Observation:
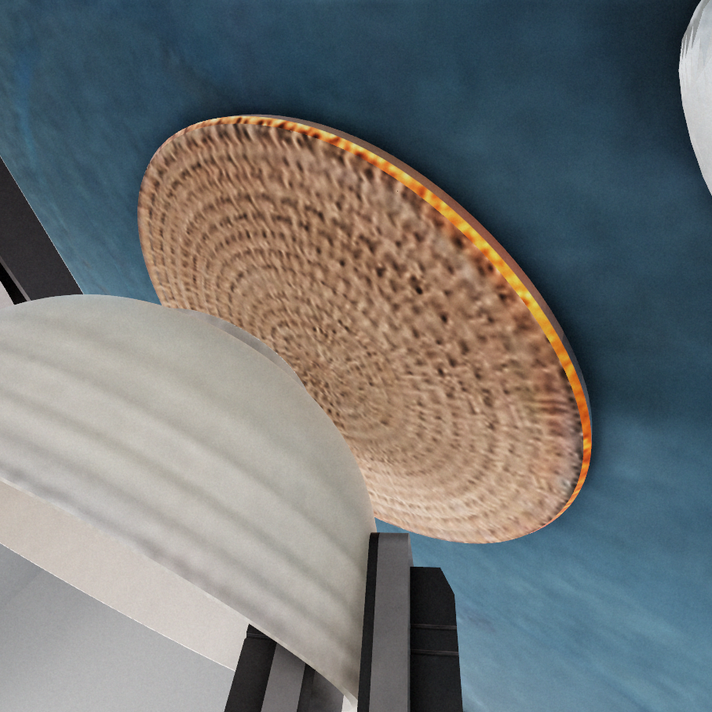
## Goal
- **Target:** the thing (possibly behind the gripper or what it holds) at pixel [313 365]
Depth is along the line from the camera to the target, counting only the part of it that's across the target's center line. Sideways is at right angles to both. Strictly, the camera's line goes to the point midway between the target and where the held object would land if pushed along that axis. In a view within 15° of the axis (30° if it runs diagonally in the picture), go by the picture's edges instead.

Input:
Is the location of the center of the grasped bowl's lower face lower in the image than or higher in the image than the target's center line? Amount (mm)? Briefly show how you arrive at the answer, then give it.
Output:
Leading end at [223, 377], target at [313, 365]
Gap along the axis ≈ 30.7 mm
Pushed straight on, it lands at [295, 311]
Its miss has a component of 51.6 px up in the image
Scale that way ≈ 3.3 px/mm
Offset = 51.6 / 3.3 = 15.6 mm
Answer: 15.6 mm higher
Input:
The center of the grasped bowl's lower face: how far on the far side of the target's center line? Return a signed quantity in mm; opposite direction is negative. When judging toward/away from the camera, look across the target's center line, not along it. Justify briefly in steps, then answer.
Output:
Leading end at [223, 377], target at [313, 365]
Gap along the axis ≈ 30.7 mm
Pushed straight on, it lands at [295, 311]
Its miss has a component of 24.5 px closer to the camera
Scale that way ≈ 1.74 px/mm
Offset = 24.5 / 1.74 = 14.1 mm
Answer: -14.1
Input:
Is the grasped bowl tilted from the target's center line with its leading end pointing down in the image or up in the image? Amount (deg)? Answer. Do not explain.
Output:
14° up
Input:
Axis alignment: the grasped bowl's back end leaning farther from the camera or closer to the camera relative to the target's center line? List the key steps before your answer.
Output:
If it were straight, the grasped bowl would be seen about 67° from end-on
It's seen about 62° from end-on
Its back end leans 67 - 62 = 5° closer to the camera, so its leading end points farther from the camera
Answer: closer
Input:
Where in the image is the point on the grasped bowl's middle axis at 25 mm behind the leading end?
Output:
[175, 455]
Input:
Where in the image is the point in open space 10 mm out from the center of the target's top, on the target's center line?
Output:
[294, 385]
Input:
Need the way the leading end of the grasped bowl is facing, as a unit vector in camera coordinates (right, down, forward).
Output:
[0.42, -0.75, 0.51]
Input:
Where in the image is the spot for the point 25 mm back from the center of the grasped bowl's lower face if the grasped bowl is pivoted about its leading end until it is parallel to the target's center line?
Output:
[154, 441]
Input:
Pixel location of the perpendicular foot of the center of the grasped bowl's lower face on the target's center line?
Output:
[249, 431]
